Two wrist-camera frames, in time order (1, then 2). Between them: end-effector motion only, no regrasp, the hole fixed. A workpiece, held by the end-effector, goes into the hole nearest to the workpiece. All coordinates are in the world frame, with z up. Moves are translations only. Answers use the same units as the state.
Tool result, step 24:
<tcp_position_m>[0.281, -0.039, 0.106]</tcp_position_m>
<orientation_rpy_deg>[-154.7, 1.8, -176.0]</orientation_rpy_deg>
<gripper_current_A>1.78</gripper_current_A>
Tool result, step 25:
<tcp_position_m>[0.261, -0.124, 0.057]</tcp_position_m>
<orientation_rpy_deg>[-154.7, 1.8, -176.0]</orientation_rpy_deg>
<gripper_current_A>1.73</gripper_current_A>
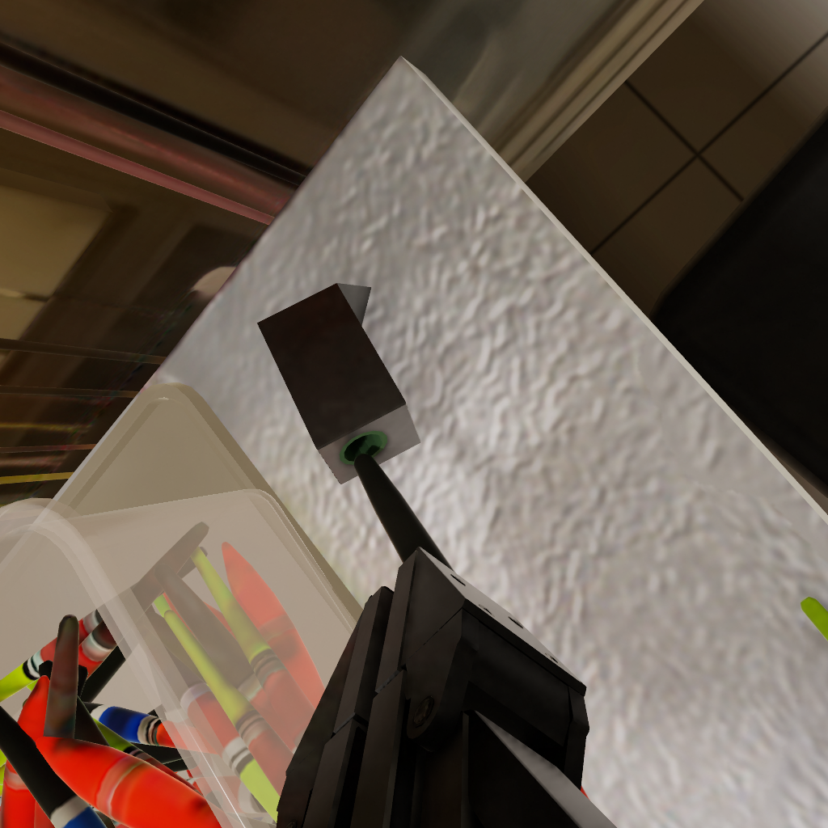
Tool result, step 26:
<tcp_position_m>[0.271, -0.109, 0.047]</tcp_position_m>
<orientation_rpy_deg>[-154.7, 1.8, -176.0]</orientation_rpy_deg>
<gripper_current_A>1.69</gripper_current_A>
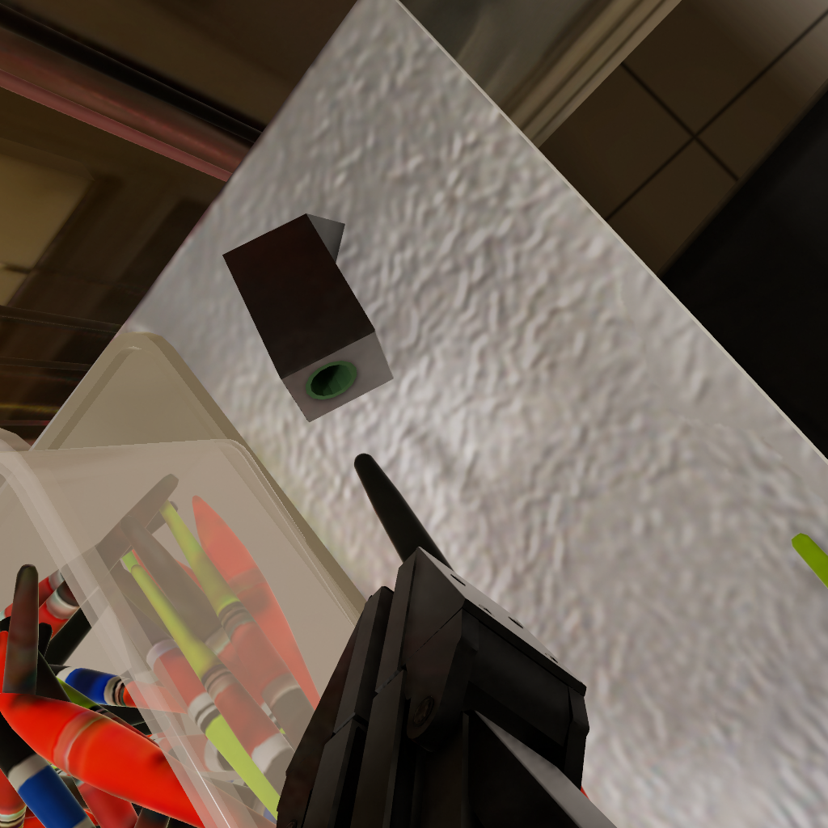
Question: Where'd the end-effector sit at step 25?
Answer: [0.261, -0.124, 0.057]
